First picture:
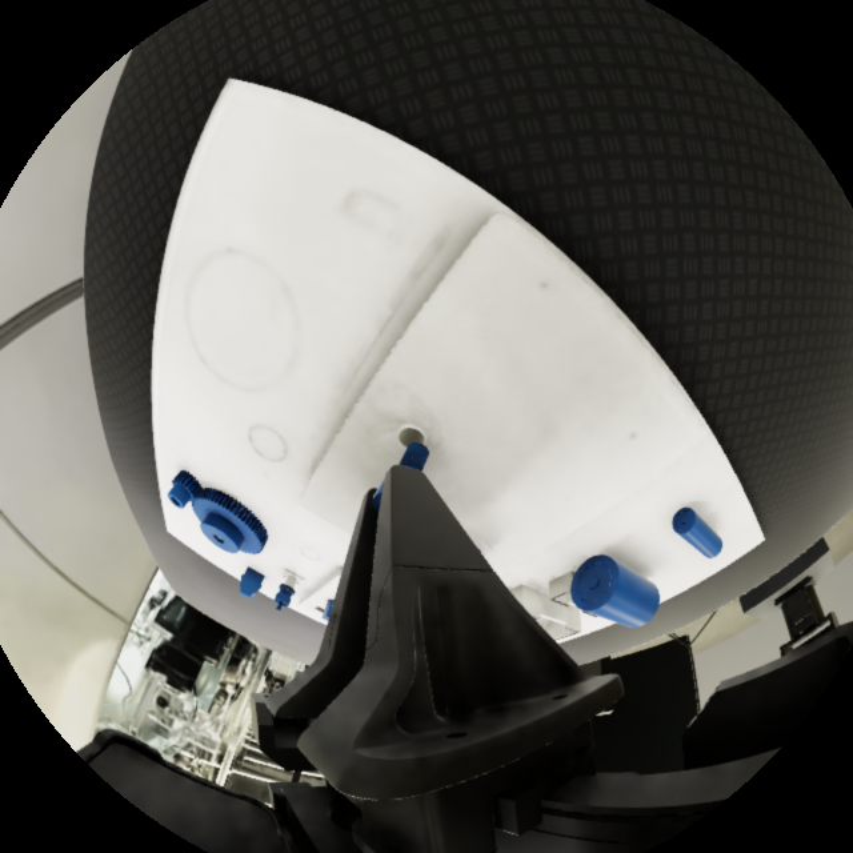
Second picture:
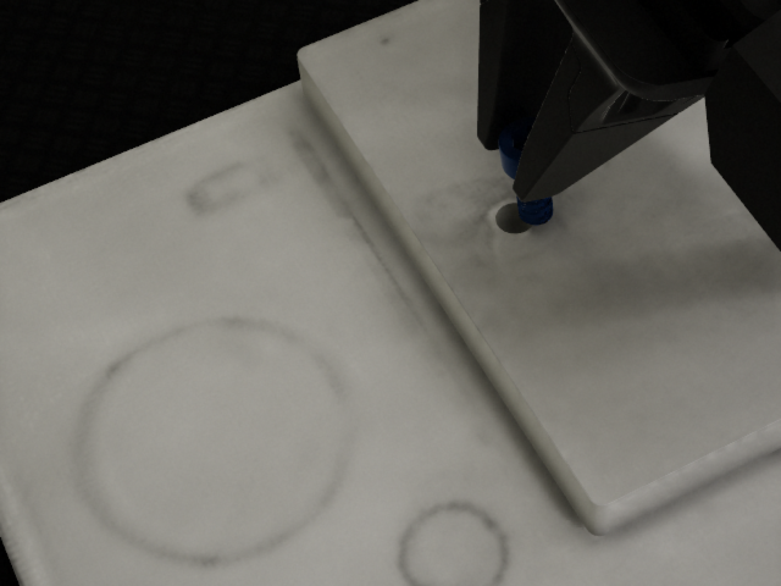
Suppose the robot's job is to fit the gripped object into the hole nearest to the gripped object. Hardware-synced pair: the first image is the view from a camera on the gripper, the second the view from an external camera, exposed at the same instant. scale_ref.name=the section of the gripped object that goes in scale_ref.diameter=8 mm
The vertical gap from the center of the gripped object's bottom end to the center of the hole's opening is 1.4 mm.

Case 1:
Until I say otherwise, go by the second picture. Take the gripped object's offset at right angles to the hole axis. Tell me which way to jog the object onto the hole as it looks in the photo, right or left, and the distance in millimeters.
Left, 4.8 millimeters
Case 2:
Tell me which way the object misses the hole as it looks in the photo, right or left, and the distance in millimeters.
Right, 4.8 millimeters
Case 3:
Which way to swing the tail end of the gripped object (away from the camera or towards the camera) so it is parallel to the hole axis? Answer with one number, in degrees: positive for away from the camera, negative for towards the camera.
4
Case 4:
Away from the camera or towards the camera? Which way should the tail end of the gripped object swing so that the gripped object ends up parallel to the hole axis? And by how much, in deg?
Away, 4°
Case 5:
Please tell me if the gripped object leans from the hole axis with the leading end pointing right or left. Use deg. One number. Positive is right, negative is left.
4
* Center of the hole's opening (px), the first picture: (411, 438)
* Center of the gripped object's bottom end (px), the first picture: (418, 451)
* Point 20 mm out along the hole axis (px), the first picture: (398, 478)
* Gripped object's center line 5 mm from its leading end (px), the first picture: (414, 459)
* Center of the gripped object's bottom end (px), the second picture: (536, 212)
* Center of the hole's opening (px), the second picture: (515, 217)
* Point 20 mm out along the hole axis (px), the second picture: (514, 161)
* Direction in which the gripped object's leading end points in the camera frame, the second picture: [0.14, 0.53, 0.84]
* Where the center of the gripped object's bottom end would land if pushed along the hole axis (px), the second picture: (536, 216)
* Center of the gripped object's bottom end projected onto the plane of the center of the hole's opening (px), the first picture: (418, 448)
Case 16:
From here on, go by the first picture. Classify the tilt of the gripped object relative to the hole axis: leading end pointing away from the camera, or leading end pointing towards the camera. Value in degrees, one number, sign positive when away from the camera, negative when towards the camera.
1
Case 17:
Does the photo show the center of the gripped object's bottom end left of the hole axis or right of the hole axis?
Right
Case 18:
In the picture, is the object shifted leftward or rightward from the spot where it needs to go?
It's shifted rightward.
